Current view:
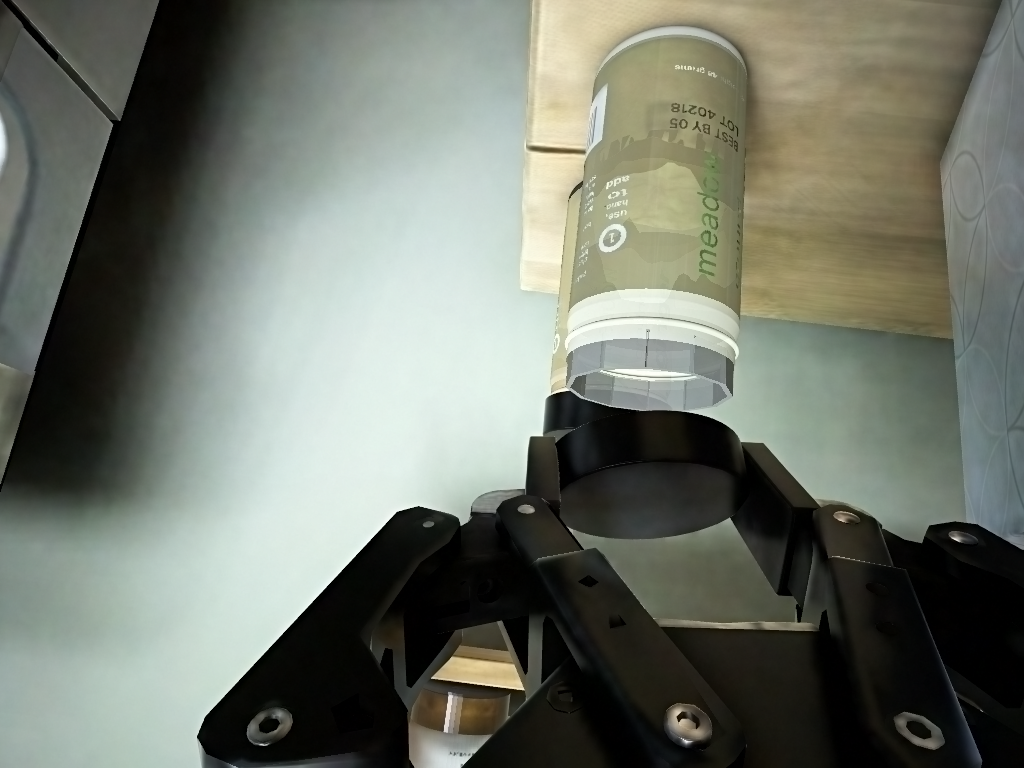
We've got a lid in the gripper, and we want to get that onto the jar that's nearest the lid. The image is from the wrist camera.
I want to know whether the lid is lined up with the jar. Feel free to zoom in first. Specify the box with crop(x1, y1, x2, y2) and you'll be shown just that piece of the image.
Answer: crop(510, 270, 860, 620)
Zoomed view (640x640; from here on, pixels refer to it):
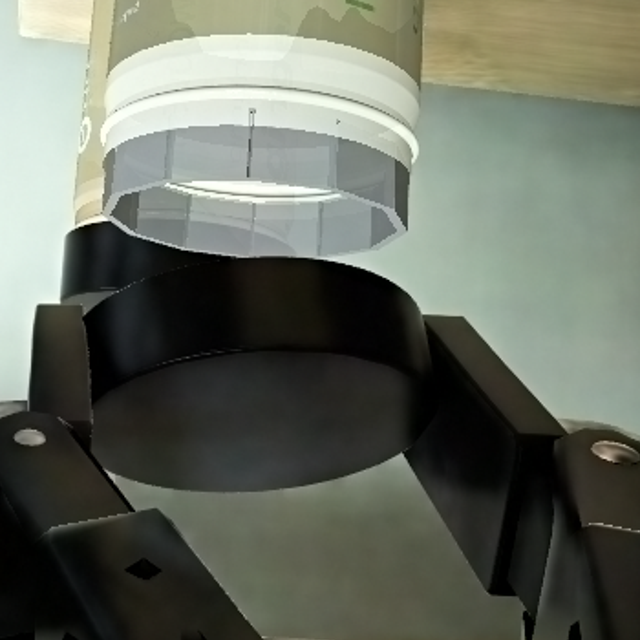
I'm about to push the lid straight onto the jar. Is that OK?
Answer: No. Tilt the lid's tail end 10° to the left and 18° further from the camera, pivoting on its leading end. Then slide it straight on.
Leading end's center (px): [241, 346]
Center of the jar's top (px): [249, 222]
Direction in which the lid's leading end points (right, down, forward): [0.01, -0.82, 0.57]
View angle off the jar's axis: 74°
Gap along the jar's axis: 18.6 mm
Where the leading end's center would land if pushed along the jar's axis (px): [249, 223]
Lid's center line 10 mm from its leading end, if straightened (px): [236, 415]
